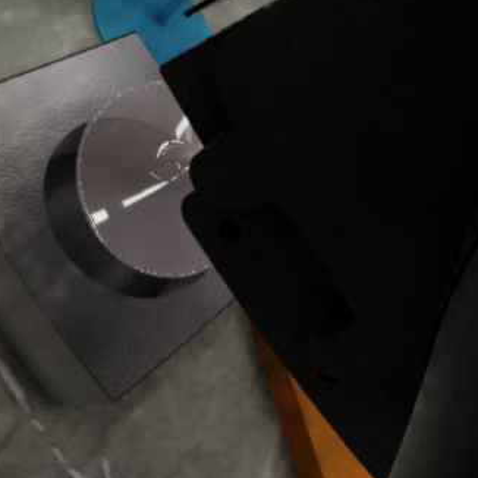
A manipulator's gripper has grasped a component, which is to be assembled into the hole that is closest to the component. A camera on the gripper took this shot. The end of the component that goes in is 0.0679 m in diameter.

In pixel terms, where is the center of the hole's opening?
(137, 203)
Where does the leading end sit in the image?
(168, 178)
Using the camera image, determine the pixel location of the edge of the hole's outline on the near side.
(65, 254)
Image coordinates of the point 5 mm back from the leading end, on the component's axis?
(176, 176)
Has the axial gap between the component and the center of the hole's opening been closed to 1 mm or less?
No
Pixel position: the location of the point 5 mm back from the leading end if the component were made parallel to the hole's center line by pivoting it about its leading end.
(175, 173)
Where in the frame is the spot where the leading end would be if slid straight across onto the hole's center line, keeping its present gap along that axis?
(160, 187)
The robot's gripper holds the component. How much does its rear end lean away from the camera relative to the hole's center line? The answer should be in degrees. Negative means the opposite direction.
-7
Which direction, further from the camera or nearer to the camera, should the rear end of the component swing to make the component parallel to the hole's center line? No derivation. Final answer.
Further
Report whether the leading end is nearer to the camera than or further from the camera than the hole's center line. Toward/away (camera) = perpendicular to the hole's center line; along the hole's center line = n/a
Further
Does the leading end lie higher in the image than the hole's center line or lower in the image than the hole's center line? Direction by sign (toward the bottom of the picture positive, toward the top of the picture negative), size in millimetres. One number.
-0.8
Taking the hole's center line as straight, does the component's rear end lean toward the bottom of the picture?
Yes
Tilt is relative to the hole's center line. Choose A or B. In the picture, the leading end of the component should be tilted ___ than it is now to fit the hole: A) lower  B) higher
A
